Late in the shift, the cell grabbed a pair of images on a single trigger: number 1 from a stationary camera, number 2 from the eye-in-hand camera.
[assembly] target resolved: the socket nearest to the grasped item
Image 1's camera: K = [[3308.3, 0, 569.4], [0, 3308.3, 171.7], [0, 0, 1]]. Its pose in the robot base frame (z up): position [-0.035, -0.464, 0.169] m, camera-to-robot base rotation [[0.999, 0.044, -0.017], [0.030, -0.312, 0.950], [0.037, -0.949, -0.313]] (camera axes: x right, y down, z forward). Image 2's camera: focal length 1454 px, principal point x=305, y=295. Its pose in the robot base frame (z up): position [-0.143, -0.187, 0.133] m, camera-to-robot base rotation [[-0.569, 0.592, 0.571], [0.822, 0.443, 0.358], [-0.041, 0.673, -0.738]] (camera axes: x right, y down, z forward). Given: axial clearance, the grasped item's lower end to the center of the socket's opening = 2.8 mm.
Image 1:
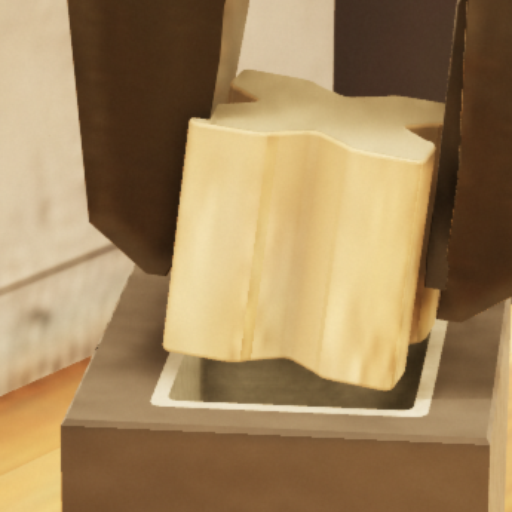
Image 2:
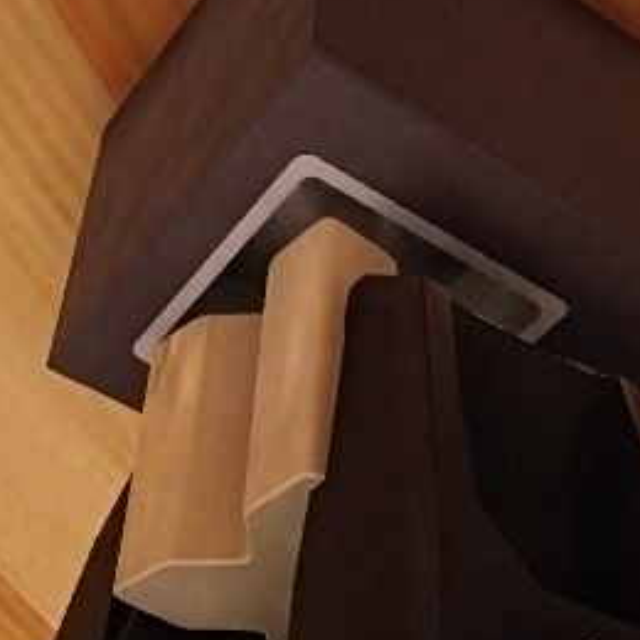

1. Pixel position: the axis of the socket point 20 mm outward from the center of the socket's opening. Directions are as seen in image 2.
x=338, y=505

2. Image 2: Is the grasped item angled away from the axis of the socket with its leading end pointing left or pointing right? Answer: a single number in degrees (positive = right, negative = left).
1

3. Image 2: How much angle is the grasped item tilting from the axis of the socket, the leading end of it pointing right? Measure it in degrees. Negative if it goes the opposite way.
1

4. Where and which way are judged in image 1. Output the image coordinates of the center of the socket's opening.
x=304, y=360

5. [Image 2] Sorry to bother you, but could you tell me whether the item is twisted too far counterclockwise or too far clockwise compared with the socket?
Clockwise

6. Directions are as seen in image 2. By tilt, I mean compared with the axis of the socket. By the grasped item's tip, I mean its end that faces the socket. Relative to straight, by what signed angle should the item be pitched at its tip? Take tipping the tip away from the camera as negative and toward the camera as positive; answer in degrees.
-7°

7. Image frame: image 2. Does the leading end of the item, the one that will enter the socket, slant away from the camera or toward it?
toward

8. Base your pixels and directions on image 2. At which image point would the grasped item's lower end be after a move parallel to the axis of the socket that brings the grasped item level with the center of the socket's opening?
x=341, y=327

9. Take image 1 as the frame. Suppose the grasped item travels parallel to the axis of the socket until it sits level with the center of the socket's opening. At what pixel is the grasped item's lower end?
x=301, y=361

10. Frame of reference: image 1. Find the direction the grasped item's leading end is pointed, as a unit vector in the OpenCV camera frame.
[-0.14, 0.95, 0.27]

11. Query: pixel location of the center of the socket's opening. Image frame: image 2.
x=344, y=331

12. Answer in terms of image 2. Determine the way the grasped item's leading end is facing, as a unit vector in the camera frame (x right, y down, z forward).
[0.06, -0.75, 0.66]

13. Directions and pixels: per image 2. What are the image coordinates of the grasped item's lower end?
x=341, y=349

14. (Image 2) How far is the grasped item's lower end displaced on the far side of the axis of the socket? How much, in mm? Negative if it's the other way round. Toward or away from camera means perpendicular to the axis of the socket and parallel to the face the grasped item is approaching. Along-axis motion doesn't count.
-0.4

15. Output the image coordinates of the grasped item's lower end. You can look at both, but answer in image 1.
x=302, y=337

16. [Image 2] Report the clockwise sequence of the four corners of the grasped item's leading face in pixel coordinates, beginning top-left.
x=145, y=349, x=328, y=210, x=541, y=350, x=351, y=463
